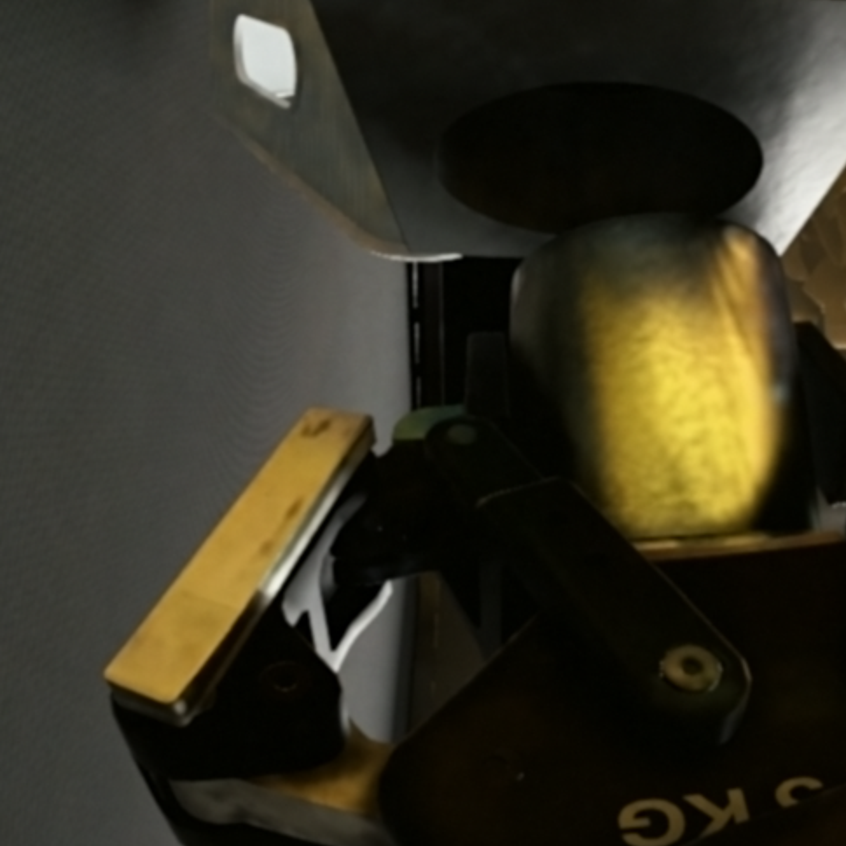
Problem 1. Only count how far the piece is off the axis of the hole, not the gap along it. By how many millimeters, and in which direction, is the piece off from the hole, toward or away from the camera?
30.3 mm away from the camera
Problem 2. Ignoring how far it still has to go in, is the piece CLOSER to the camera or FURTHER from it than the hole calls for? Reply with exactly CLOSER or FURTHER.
FURTHER
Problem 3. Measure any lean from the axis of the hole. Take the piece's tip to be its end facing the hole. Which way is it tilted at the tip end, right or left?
left
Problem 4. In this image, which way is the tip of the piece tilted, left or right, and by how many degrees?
Left, 3 degrees
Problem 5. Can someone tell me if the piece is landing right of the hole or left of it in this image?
It's landing right of it.
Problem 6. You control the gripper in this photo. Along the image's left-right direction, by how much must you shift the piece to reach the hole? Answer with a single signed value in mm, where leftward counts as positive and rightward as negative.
+9.3 mm
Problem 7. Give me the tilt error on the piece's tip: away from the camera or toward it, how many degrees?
Away from the camera, 4°
